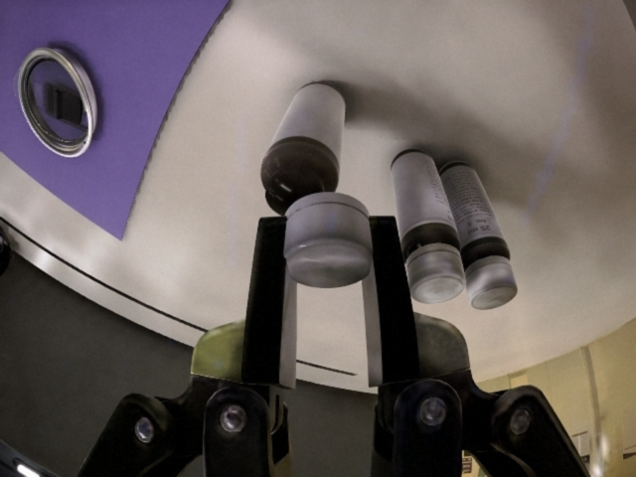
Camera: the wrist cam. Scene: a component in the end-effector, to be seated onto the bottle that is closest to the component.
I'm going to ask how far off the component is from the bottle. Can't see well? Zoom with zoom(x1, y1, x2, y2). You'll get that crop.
zoom(200, 80, 390, 270)
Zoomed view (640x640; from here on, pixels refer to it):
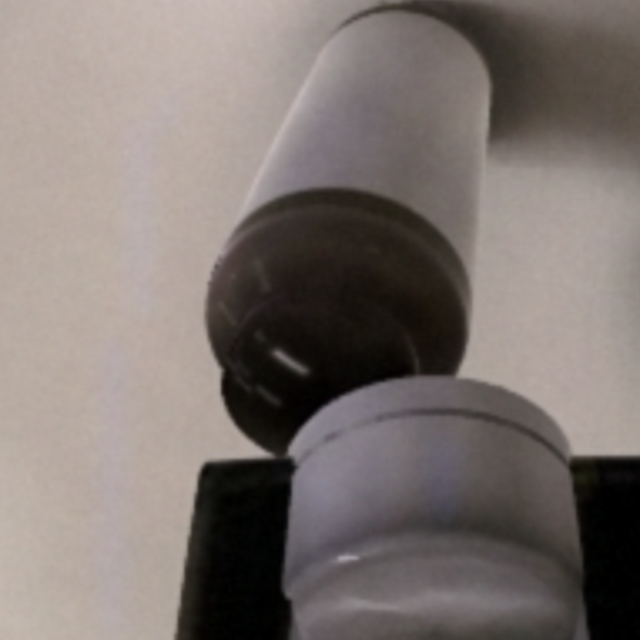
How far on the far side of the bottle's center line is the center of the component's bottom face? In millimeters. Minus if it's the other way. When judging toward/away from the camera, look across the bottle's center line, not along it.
-2.7
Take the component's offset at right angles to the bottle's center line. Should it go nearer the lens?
No
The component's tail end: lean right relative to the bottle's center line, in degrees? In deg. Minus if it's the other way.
7.2
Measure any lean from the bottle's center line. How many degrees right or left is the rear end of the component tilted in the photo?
7.2° right.
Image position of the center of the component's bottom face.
[429, 477]
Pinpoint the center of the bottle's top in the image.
[315, 400]
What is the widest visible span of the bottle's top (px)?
195
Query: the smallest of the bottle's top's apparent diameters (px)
142
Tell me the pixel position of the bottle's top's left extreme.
[220, 383]
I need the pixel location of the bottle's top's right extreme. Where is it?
[412, 419]
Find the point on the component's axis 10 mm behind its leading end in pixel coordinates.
[433, 590]
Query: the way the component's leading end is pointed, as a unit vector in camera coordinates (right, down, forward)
[-0.01, -0.80, 0.60]
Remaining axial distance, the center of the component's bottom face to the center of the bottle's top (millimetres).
8.6 mm
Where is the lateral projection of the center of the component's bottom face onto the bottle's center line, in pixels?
[296, 476]
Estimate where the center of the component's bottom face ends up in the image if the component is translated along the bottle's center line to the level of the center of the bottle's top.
[438, 400]
